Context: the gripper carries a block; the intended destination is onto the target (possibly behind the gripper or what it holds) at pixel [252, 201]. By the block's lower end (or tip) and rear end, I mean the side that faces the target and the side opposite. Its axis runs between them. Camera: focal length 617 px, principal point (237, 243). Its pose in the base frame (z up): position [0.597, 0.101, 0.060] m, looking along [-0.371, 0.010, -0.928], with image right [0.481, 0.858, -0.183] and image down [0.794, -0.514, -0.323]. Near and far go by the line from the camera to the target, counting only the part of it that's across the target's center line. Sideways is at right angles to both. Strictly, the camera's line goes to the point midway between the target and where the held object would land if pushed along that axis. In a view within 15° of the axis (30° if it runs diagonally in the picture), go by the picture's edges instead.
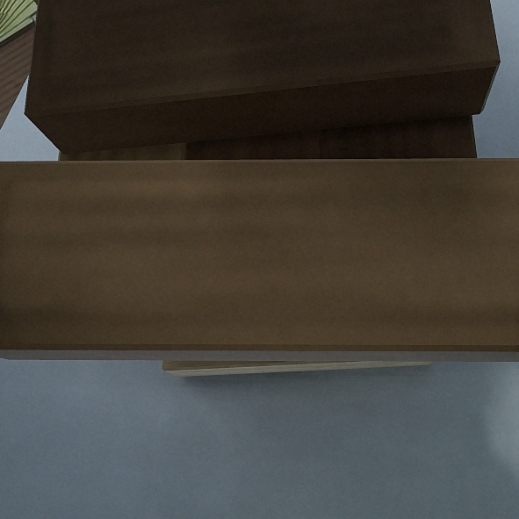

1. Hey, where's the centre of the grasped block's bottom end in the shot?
(266, 275)

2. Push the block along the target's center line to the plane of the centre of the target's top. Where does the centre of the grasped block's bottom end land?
(273, 291)

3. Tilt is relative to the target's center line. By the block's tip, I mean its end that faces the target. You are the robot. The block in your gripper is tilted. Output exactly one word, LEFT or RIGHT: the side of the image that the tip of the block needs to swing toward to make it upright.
RIGHT

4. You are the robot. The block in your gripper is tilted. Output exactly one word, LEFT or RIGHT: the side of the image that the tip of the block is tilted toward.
LEFT

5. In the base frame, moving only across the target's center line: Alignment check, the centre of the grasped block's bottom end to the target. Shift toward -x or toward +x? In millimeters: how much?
14 mm -x

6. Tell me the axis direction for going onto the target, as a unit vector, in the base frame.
[0.00, 0.00, -1.00]

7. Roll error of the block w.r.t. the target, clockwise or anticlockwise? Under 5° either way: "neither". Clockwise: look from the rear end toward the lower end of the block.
neither

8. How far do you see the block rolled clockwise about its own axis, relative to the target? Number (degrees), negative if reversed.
1

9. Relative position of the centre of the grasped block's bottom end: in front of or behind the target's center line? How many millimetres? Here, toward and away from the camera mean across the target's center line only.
14 mm in front

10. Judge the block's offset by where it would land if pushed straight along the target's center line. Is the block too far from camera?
No

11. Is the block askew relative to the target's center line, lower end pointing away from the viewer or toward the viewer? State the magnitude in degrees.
6° away

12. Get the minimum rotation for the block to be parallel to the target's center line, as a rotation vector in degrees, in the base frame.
[6, -7, 0]

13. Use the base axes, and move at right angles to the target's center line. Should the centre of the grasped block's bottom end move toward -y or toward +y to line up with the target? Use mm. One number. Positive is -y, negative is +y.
-4
